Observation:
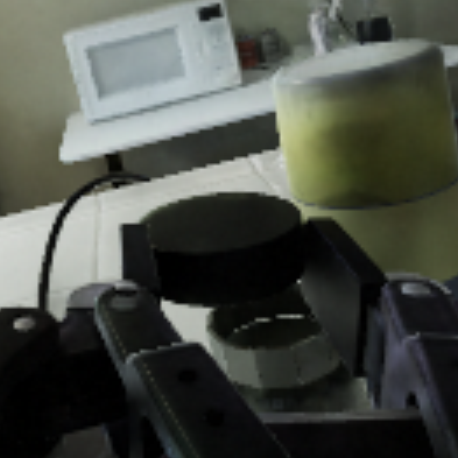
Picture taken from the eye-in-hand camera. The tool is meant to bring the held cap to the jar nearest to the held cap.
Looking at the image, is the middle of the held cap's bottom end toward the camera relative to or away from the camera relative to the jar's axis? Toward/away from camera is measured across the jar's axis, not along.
Toward
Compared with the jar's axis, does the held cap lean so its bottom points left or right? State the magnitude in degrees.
5 degrees left
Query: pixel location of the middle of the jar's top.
(272, 312)
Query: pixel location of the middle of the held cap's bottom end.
(221, 268)
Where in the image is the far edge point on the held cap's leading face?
(216, 236)
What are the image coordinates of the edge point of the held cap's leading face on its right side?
(306, 259)
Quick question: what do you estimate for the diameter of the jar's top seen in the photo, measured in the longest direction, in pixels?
136
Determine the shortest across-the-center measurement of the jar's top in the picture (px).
68
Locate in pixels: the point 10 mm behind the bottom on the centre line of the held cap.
(217, 234)
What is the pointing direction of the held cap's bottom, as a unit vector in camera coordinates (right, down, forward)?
[0.17, 0.96, 0.24]
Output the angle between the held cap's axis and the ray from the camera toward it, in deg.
65
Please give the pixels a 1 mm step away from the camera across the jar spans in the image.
1.8
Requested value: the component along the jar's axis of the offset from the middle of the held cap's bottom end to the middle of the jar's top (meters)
0.020
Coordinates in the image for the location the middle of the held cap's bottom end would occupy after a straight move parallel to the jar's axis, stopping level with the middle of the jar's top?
(237, 334)
